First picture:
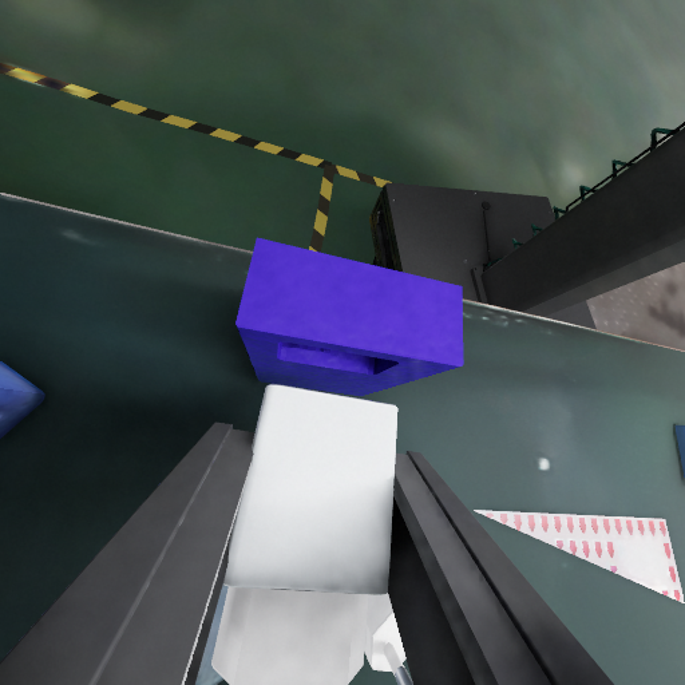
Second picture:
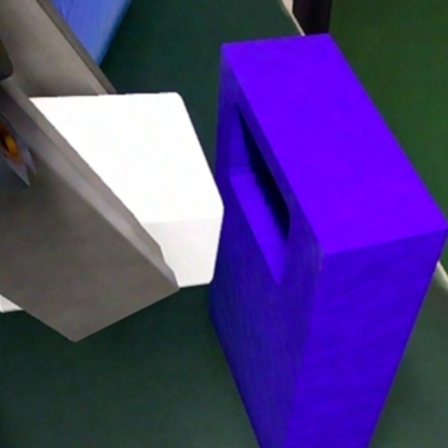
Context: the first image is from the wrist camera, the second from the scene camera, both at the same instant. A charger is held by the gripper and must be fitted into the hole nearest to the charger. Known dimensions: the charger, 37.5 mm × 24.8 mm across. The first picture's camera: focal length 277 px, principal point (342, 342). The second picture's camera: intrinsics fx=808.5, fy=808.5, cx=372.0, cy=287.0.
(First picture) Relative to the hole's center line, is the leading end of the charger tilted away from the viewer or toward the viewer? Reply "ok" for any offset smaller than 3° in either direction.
Away
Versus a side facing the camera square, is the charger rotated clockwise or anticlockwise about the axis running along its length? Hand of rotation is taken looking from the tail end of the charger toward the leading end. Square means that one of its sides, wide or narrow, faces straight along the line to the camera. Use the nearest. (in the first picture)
Clockwise
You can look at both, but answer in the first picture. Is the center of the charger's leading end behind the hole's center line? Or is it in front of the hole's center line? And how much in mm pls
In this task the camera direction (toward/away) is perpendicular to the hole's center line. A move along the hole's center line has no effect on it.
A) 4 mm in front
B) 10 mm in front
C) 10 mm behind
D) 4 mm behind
A
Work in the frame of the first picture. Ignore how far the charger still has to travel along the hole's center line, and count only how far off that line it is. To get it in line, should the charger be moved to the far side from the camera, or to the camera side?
To the far side from the camera, 4 mm.
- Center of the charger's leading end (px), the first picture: (328, 400)
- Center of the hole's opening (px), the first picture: (334, 360)
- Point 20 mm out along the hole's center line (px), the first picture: (326, 421)
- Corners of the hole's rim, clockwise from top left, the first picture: (278, 340), (402, 362), (374, 375), (277, 359)
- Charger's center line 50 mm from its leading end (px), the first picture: (298, 607)
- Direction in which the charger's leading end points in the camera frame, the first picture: [0.13, -0.92, 0.38]
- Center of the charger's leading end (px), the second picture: (195, 187)
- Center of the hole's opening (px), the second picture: (256, 193)
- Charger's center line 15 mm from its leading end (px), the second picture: (125, 193)
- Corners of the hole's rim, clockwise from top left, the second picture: (233, 96), (291, 214), (279, 291), (228, 177)
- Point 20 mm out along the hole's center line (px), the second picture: (169, 209)
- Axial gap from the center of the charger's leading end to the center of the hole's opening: 14 mm
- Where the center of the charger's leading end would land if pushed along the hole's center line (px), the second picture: (256, 177)
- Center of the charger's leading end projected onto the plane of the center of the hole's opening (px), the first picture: (334, 357)
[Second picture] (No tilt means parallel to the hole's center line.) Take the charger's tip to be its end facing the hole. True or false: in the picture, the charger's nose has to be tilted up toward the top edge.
True
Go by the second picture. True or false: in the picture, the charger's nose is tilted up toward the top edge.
False
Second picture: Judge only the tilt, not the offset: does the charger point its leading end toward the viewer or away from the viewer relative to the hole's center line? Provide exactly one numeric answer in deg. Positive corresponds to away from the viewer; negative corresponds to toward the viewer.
2
